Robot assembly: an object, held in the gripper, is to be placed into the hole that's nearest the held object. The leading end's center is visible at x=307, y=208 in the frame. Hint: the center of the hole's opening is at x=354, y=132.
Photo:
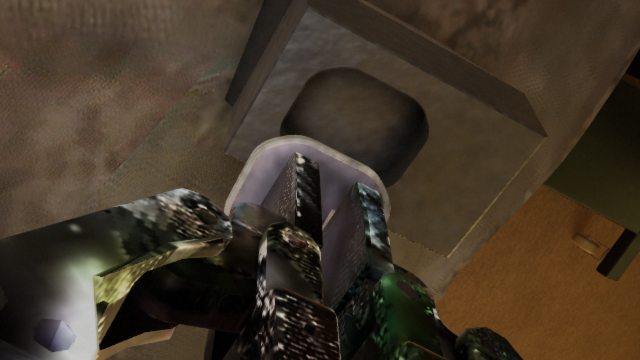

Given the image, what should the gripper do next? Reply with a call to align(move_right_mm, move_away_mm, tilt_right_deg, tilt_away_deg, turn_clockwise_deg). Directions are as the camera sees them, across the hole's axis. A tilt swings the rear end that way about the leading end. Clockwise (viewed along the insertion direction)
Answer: align(14.1, -1.5, -7, 12, 0)
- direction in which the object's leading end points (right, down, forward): [-0.11, -0.33, 0.94]
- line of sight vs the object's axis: 22°
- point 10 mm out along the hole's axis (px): x=355, y=148
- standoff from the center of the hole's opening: 38.4 mm
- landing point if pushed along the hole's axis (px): x=308, y=138
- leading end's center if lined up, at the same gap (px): x=360, y=201
